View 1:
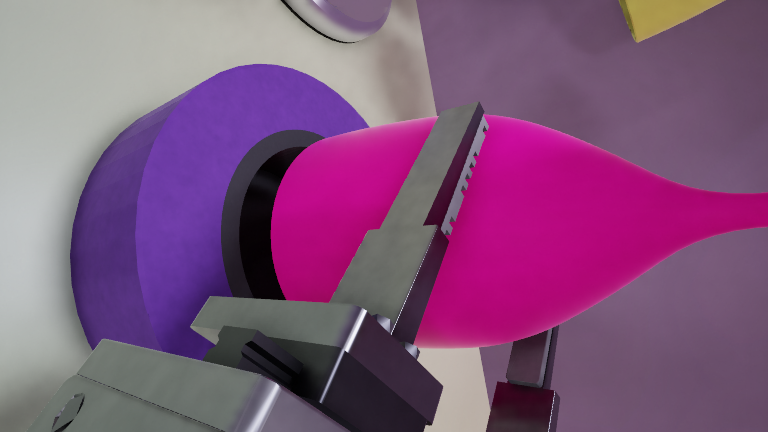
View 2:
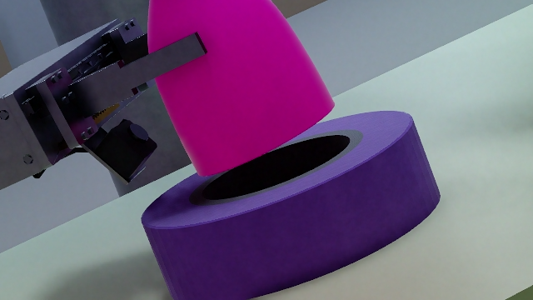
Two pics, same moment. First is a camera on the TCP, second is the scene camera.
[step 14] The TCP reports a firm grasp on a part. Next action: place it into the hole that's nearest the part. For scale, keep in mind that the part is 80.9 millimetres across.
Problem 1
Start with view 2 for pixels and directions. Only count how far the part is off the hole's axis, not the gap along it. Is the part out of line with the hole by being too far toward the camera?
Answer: Yes
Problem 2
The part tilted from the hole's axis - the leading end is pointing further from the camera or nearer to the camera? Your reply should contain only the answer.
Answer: Nearer
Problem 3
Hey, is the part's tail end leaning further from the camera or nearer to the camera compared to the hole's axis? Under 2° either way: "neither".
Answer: Further
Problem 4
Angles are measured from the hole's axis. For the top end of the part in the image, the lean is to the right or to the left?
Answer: left
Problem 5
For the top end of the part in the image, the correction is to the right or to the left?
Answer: right
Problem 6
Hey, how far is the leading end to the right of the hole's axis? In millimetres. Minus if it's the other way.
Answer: 1
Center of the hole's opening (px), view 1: (322, 244)
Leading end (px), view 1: (352, 237)
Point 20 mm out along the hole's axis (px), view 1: (359, 237)
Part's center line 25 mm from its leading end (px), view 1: (402, 234)
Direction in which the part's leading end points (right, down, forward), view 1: [-0.78, 0.08, 0.63]
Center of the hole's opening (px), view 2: (275, 166)
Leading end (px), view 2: (266, 139)
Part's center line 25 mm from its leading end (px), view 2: (245, 97)
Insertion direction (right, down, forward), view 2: [0.35, 0.91, 0.20]
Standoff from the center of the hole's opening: 15 mm
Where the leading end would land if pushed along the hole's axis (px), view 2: (277, 166)
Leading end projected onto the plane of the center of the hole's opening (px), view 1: (324, 242)
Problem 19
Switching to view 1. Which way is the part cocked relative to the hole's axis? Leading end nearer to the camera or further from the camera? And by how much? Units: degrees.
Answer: Further, 5°
